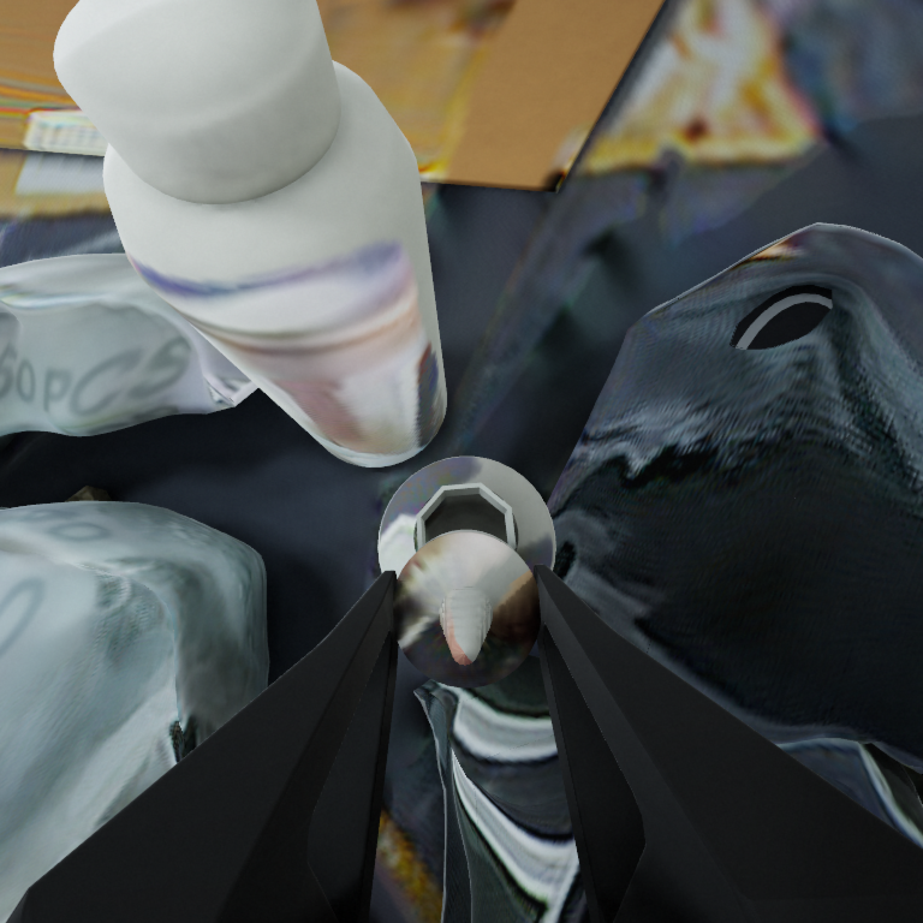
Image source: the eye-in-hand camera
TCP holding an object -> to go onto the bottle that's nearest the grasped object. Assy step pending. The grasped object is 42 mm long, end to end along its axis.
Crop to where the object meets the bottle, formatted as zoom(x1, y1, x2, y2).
zoom(210, 420, 680, 890)
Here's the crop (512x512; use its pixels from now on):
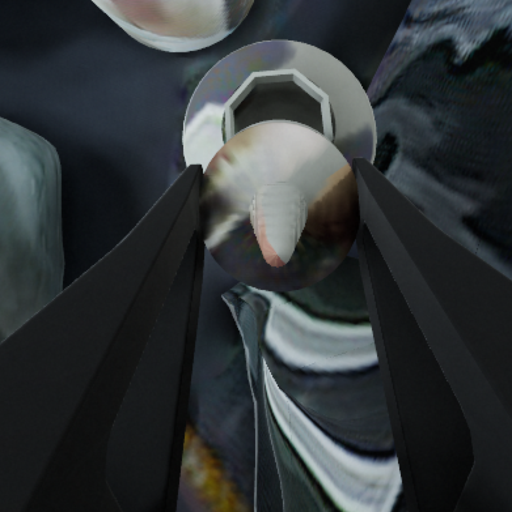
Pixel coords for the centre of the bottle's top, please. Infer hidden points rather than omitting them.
x=278, y=121
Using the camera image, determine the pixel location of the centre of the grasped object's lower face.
x=278, y=192
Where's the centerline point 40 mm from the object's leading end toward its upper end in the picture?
x=277, y=250
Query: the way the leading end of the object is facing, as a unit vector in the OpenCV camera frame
[0.02, 0.09, 1.00]
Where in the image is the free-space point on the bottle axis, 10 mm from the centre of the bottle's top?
x=278, y=117
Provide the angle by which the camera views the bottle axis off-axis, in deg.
6°
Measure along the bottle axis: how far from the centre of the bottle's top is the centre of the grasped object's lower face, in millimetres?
Unclear when looking along the axis: about 0 to 13 mm. A side view would help.
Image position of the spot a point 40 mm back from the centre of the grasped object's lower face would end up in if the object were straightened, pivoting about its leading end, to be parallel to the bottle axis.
x=277, y=202
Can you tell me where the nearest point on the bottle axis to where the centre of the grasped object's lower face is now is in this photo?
x=278, y=119
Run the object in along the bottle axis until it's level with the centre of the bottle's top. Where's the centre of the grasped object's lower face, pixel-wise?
x=279, y=192
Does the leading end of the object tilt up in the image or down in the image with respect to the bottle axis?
Up
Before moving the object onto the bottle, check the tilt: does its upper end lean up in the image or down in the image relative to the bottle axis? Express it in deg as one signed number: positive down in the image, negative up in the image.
11
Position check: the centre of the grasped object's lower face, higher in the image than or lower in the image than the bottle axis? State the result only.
Lower
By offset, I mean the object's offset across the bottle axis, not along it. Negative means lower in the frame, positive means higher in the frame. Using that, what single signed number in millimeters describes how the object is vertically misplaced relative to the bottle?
-19 mm
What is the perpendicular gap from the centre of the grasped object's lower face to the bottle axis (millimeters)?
19 mm
